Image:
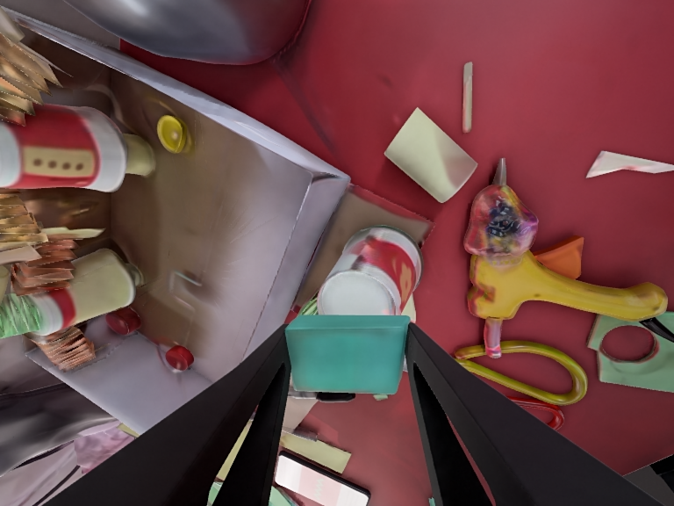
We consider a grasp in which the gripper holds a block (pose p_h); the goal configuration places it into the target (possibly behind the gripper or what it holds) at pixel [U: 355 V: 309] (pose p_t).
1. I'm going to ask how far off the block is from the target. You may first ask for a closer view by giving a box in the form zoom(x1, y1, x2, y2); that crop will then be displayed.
zoom(250, 210, 500, 460)
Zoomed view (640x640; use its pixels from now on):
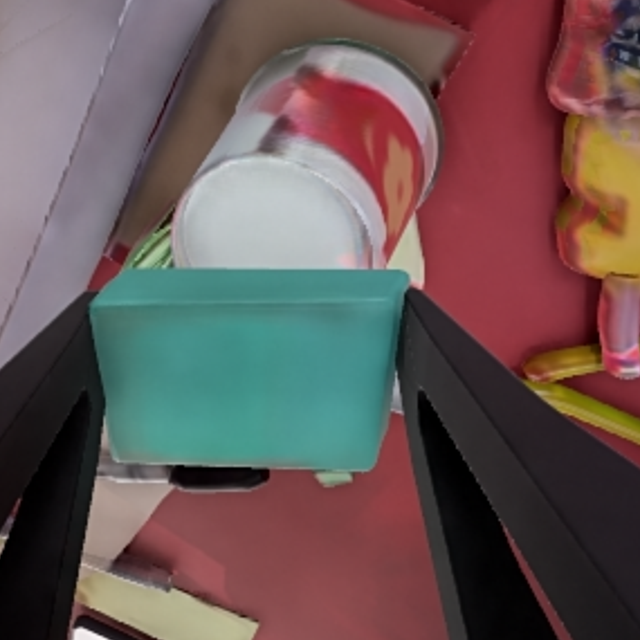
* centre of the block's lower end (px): (260, 354)
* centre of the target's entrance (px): (270, 255)
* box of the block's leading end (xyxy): [113, 264, 411, 430]
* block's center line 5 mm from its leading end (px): (261, 379)
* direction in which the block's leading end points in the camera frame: [0.04, -0.49, 0.87]
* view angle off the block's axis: 50°
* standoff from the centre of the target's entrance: 4.7 cm
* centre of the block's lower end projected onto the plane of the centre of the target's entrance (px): (306, 218)
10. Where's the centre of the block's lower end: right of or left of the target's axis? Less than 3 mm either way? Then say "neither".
right
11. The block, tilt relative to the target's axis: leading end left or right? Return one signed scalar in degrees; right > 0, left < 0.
-16
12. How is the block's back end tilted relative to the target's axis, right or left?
right
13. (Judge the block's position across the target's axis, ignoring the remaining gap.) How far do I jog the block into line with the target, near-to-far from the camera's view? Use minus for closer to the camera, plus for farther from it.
+13 mm
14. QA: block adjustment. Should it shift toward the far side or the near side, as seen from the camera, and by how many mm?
Far side, 13 mm
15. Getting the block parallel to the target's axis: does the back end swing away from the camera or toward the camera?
toward
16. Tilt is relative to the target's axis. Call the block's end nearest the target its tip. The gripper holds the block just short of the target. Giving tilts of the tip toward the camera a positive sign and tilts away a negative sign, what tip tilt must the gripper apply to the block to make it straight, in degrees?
-5°
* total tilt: 17°
